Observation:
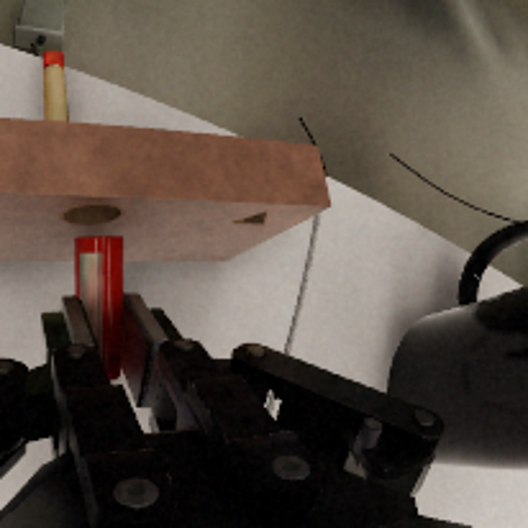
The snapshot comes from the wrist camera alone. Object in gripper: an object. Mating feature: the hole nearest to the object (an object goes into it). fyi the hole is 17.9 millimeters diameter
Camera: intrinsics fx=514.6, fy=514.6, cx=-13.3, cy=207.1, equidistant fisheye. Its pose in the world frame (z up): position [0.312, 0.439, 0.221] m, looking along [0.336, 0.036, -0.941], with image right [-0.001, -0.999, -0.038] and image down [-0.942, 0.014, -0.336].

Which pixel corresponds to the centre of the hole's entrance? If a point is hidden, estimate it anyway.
(91, 214)
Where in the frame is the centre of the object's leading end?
(98, 236)
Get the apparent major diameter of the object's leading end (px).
49 px
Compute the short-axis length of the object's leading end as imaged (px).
1 px
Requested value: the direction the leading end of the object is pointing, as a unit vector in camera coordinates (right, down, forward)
[-0.01, -1.00, 0.08]
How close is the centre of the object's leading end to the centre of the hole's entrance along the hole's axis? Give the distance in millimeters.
4.3 mm
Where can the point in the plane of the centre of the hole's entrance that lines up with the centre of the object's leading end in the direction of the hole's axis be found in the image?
(97, 224)
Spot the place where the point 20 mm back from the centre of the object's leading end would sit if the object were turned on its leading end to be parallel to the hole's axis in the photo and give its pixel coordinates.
(102, 297)
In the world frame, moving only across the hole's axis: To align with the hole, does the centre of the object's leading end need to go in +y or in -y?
+y
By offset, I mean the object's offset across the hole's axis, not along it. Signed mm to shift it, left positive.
1.6 mm
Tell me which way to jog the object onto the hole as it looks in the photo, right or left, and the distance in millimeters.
Left, 1.6 millimeters
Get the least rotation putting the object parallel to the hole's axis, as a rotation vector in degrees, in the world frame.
[0, 15, 0]
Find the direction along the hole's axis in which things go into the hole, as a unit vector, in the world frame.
[1.00, 0.00, 0.00]
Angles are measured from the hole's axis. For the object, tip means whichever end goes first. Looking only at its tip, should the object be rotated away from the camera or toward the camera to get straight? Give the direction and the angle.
Away from the camera, 15°
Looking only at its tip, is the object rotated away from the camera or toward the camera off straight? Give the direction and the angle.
Toward the camera, 15°
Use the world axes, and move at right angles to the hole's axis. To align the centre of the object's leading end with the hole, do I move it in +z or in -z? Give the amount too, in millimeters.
+z, 9.5 mm
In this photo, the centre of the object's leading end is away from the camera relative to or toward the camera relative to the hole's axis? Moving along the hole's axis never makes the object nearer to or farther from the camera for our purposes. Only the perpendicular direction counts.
away
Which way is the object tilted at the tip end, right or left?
Right
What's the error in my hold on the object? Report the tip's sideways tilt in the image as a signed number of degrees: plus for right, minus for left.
3°
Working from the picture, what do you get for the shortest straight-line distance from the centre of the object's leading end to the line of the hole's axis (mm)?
10.1 mm
